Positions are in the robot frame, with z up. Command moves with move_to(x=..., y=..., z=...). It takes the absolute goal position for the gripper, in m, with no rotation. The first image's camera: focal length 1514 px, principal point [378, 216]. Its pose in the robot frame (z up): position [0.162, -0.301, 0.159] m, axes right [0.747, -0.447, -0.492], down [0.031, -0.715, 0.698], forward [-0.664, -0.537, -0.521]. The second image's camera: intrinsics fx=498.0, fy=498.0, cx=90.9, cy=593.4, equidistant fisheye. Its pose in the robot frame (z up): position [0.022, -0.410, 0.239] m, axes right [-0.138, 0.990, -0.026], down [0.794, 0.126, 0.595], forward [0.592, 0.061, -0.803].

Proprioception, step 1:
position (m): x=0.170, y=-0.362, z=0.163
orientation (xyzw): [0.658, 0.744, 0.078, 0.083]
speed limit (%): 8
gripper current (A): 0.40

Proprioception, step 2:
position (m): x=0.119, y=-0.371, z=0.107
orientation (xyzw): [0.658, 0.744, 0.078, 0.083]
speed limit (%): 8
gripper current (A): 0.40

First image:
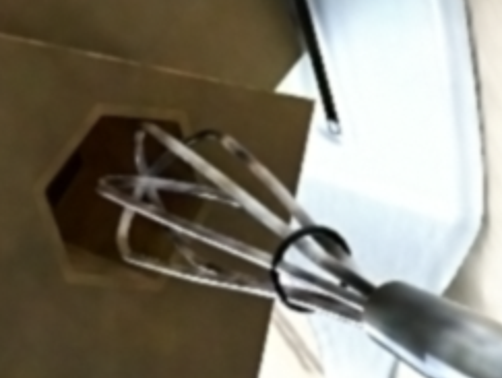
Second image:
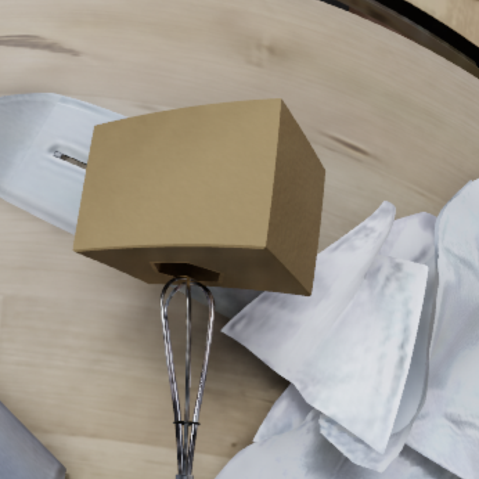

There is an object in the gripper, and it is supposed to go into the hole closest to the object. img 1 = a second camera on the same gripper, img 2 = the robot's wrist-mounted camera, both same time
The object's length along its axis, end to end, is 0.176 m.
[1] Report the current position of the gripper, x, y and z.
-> x=0.119, y=-0.371, z=0.107
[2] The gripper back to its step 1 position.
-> move_to(x=0.170, y=-0.362, z=0.163)
